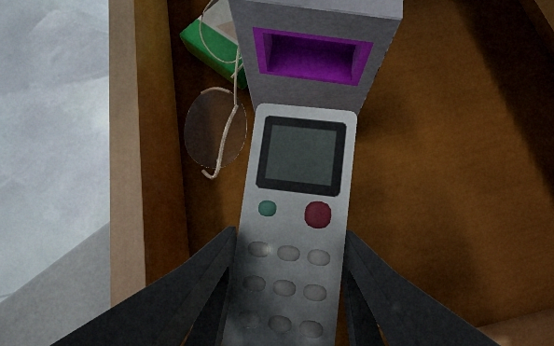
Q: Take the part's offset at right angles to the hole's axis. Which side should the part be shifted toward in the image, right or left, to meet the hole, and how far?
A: Left, 3 mm
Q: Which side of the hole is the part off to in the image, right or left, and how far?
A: Right, 3 mm
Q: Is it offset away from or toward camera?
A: Toward
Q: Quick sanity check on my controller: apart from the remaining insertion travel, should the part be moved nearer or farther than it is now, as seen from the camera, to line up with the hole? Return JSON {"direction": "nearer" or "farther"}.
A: {"direction": "farther"}
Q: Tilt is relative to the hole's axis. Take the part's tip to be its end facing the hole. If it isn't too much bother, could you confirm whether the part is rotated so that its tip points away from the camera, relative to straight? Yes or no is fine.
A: No
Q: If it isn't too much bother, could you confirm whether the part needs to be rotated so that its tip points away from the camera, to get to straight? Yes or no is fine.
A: Yes
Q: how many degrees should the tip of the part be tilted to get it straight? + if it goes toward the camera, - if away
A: -10°
